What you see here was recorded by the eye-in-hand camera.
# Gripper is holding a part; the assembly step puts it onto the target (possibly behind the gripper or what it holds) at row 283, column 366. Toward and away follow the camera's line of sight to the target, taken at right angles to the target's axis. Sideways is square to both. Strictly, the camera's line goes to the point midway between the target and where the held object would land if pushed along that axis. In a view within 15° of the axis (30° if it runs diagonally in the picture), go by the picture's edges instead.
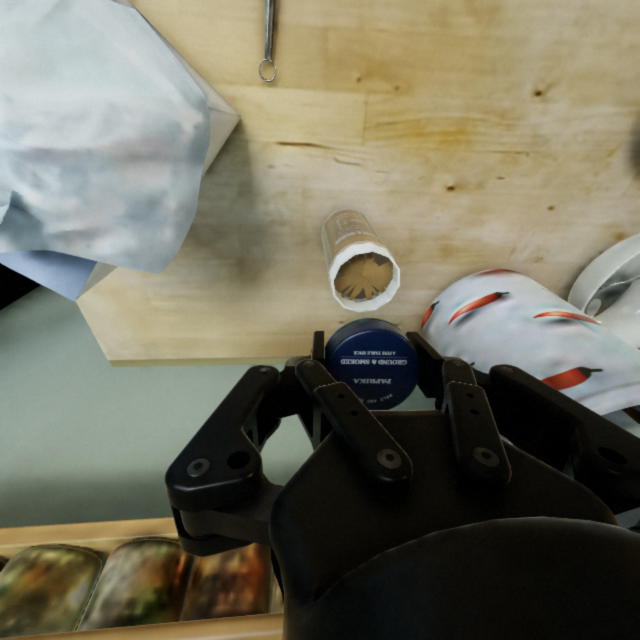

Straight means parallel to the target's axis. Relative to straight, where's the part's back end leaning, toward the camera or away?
It's leaning toward the camera.
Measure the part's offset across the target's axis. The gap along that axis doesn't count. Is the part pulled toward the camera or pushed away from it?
pushed
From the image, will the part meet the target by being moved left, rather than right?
No
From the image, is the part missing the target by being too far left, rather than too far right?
Yes
